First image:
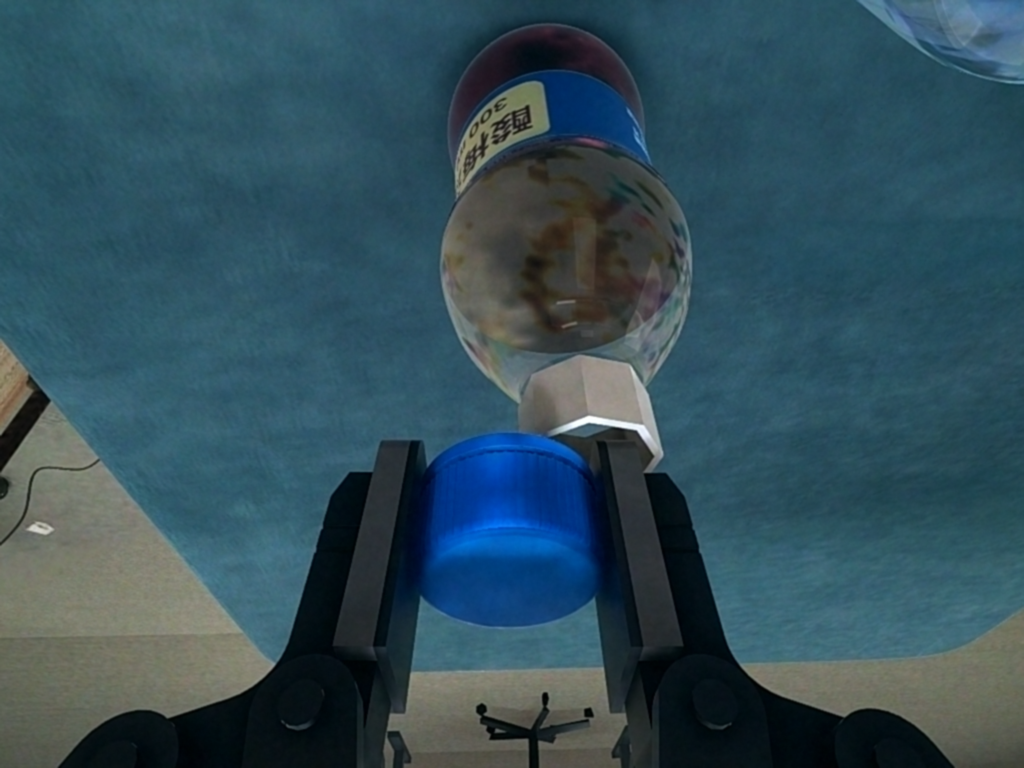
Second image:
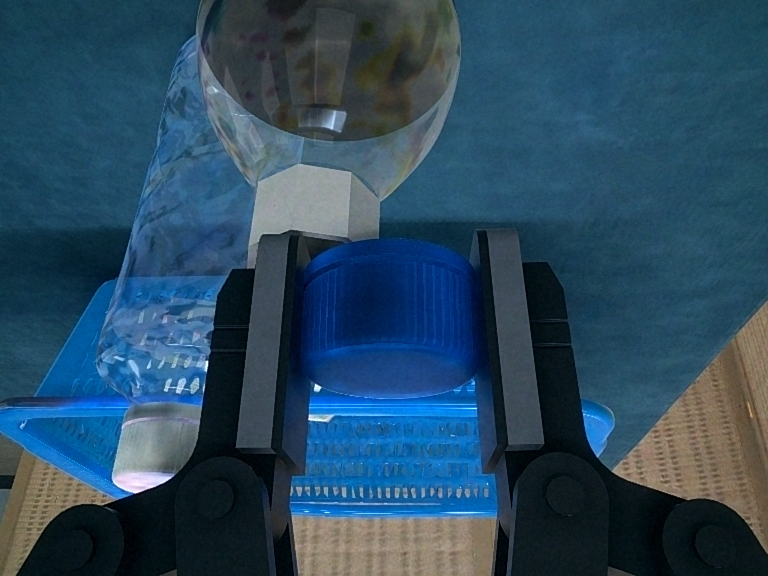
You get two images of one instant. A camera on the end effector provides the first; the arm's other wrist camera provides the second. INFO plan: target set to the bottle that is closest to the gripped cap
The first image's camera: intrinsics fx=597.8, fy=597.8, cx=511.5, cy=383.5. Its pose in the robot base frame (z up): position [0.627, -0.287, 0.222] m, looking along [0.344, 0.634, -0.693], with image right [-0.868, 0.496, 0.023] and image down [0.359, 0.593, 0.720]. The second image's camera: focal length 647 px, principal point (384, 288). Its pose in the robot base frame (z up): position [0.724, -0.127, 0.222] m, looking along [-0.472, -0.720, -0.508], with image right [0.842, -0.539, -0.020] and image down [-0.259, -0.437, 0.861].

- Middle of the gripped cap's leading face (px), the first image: (508, 492)
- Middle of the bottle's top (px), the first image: (590, 462)
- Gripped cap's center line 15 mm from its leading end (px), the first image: (509, 568)
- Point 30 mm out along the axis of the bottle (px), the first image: (614, 632)
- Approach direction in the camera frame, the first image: [-0.02, -0.72, 0.69]
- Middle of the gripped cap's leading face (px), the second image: (389, 280)
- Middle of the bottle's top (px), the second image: (311, 268)
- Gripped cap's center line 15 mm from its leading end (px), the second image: (389, 359)
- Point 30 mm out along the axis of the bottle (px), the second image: (297, 424)
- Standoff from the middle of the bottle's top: 4.2 mm
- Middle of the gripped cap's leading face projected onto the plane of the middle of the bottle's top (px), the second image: (390, 260)
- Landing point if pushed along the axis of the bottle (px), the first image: (507, 472)

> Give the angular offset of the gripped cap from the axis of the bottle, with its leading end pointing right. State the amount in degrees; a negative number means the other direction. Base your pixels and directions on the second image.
-1

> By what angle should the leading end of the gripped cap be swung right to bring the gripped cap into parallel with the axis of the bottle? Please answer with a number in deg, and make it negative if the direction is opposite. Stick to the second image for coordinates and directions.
+1

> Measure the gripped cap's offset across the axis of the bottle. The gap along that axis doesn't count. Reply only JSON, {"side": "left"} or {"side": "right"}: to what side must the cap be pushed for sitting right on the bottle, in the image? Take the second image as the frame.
{"side": "left"}

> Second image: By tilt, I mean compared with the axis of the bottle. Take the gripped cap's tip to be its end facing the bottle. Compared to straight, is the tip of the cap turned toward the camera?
Yes

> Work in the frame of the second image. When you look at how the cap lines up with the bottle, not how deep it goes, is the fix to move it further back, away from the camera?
Yes

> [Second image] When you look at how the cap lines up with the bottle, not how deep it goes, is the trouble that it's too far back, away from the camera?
No

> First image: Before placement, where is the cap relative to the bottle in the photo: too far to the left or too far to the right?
It's too far to the left.

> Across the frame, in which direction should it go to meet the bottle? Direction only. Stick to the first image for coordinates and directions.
right
